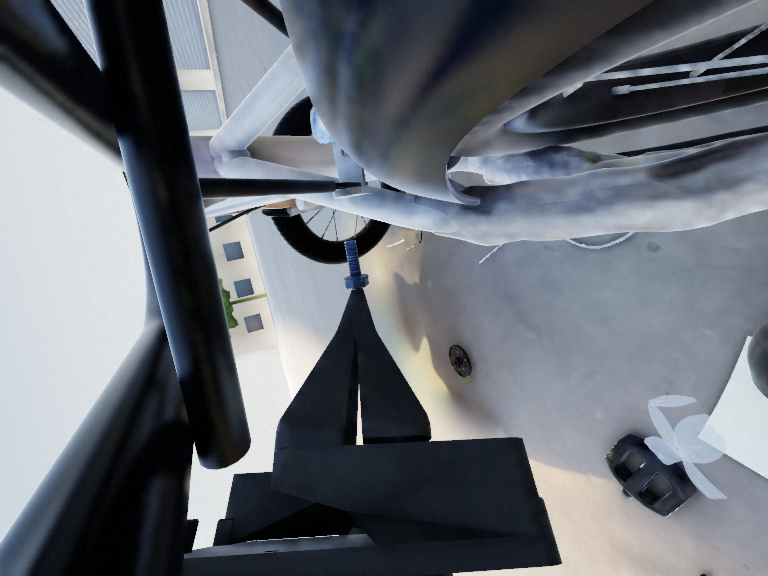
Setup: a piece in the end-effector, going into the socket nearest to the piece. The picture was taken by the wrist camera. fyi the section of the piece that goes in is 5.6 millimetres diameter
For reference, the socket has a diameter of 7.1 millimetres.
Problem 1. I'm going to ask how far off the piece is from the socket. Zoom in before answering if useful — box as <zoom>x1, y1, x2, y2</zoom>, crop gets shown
<zoom>300, 160, 430, 290</zoom>
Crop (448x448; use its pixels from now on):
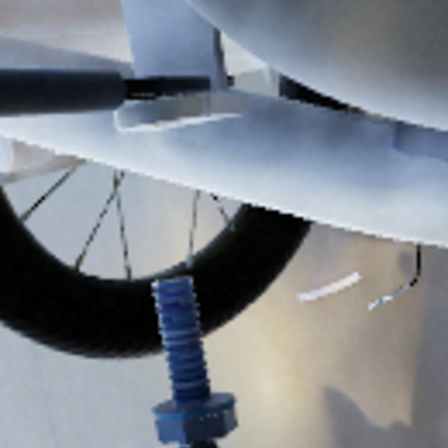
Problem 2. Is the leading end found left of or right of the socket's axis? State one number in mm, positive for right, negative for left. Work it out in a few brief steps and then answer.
Leading end at (172, 280), socket at (163, 123)
Gap along the axis ≈ 20.3 mm
Pushed straight in, it lands at (145, 125)
Its miss has a component of 17.6 px left
Scale that way ≈ 7.61 px/mm
Offset = 17.6 / 7.61 = 2.3 mm
Answer: -2.3
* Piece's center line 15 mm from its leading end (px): (190, 388)
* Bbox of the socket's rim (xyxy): [136, 119, 189, 128]
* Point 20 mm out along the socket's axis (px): (188, 274)
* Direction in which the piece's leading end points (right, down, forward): [-0.15, -0.96, -0.24]
